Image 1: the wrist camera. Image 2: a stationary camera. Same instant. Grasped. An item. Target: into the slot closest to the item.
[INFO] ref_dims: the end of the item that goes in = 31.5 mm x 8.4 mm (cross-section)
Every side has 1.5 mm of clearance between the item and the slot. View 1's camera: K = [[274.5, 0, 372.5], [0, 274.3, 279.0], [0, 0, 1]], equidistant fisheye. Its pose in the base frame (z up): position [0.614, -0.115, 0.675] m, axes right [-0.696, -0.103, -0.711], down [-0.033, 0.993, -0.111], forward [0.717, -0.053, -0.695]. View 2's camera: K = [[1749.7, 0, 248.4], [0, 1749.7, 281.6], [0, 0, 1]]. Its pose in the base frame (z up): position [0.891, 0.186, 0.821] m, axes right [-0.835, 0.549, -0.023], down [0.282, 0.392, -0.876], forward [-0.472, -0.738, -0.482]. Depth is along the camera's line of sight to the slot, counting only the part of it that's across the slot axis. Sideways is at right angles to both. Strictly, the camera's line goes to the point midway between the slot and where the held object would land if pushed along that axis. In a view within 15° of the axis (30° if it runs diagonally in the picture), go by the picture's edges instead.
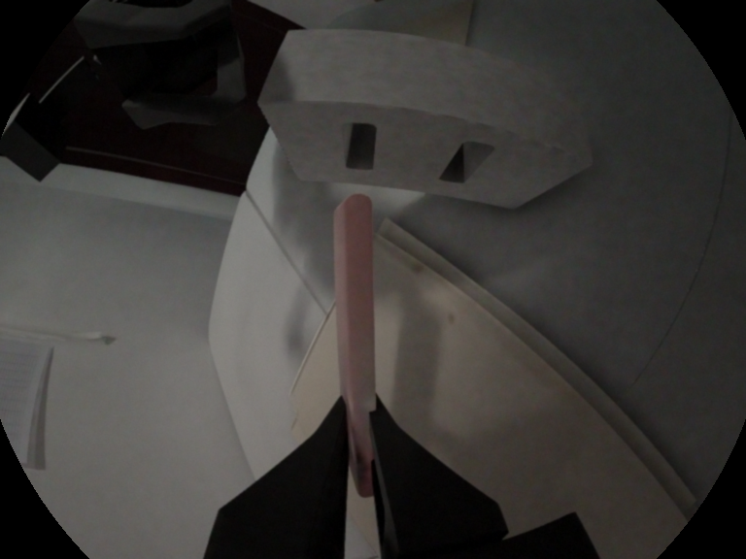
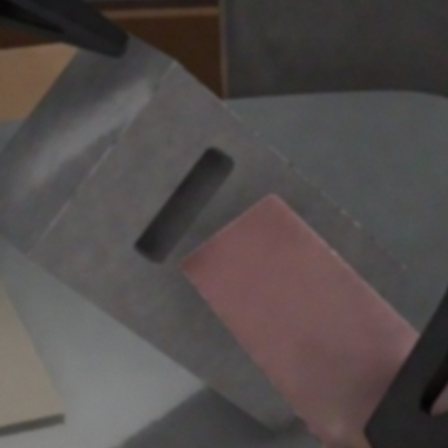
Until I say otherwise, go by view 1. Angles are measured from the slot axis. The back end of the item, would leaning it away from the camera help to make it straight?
No
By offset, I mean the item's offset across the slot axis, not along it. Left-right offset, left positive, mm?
0.8 mm
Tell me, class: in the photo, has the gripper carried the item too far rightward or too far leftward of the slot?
It has carried it too far leftward.
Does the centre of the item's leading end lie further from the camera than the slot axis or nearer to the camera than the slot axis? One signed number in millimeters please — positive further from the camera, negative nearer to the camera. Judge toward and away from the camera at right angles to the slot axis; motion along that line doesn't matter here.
-0.4
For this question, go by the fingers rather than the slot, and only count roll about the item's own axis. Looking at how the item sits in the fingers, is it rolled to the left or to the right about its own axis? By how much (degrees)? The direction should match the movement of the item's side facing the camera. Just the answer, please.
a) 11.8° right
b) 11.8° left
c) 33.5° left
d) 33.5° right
a
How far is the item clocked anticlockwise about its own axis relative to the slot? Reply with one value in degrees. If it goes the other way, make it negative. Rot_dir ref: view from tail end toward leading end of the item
-12.6
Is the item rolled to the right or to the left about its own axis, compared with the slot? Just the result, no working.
right
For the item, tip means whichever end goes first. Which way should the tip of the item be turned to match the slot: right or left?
Right
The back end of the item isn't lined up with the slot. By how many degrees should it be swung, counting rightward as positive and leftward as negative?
-7.7°
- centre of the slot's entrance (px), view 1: (359, 149)
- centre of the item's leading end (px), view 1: (349, 199)
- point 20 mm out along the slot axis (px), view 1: (352, 199)
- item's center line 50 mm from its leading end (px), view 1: (352, 342)
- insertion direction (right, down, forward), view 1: [0.10, -0.99, 0.05]
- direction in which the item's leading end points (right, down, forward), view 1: [-0.01, -0.99, -0.11]
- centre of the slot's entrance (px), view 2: (185, 205)
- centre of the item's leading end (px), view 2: (226, 230)
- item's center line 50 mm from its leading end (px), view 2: (334, 349)
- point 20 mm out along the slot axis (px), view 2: (226, 233)
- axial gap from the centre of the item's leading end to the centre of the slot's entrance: 20.0 mm
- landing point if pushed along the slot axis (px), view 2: (184, 202)
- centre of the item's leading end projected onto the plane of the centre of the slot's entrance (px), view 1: (356, 148)
